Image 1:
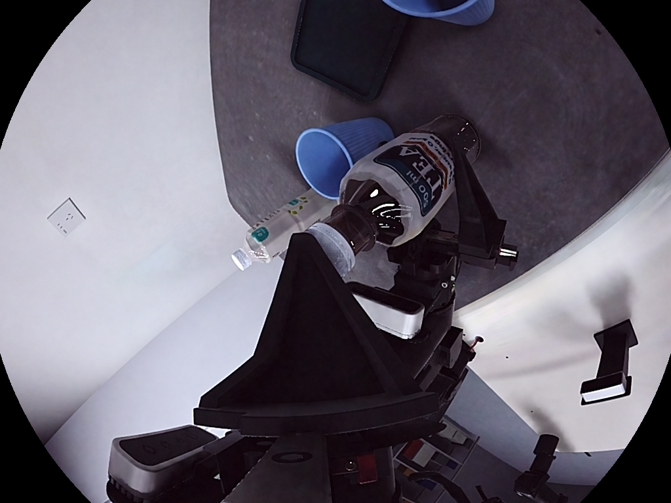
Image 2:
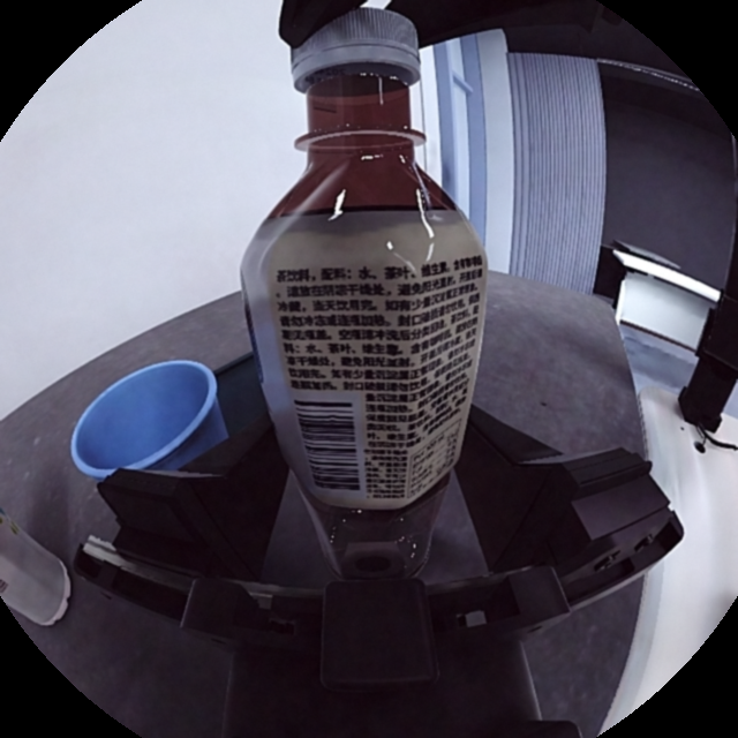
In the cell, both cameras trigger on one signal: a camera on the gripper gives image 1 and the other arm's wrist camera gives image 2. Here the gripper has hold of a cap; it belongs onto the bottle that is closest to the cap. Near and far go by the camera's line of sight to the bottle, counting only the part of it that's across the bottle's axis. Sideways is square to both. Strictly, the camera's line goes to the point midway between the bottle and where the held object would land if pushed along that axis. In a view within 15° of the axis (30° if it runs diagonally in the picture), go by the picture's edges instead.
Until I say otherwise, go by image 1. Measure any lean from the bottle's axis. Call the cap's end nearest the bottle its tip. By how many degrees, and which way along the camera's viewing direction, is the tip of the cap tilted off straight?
4° toward the camera
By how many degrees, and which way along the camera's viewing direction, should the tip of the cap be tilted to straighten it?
4° away from the camera
